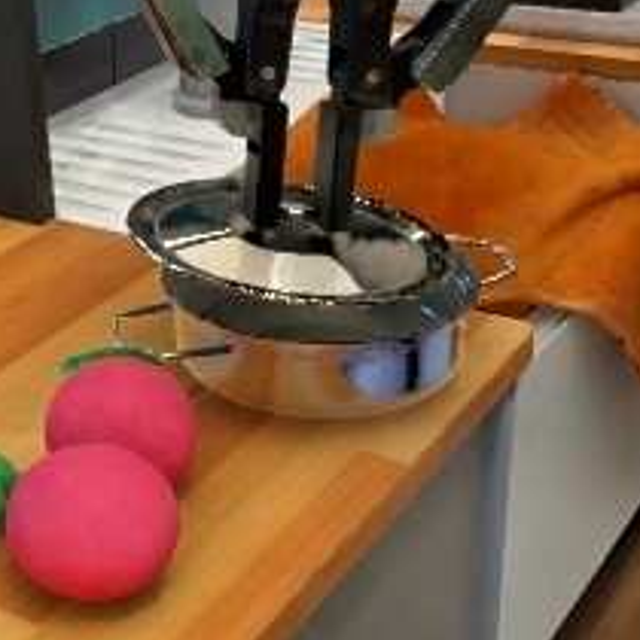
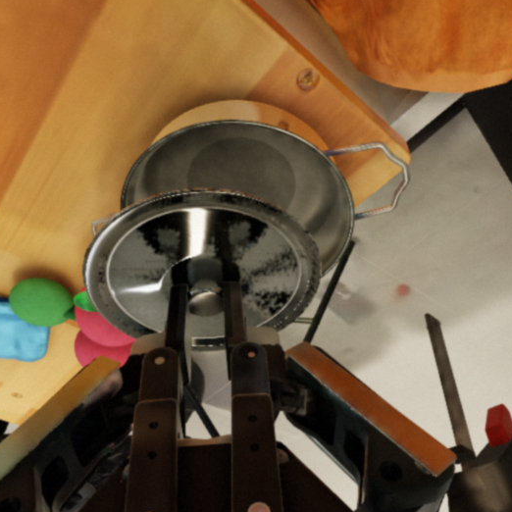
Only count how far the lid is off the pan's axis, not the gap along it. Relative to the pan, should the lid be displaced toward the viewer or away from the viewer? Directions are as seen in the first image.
Away from the viewer
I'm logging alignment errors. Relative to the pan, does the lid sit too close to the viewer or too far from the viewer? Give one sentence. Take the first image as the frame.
It sits too close to the viewer.
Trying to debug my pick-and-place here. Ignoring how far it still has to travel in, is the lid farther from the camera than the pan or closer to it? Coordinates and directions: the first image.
Closer
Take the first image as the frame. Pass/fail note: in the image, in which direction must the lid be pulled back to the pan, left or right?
Right
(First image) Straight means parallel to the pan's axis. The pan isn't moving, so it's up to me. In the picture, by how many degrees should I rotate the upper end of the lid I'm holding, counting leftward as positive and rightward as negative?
7°
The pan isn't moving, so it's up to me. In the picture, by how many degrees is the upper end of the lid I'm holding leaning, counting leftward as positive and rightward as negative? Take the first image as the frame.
-7°
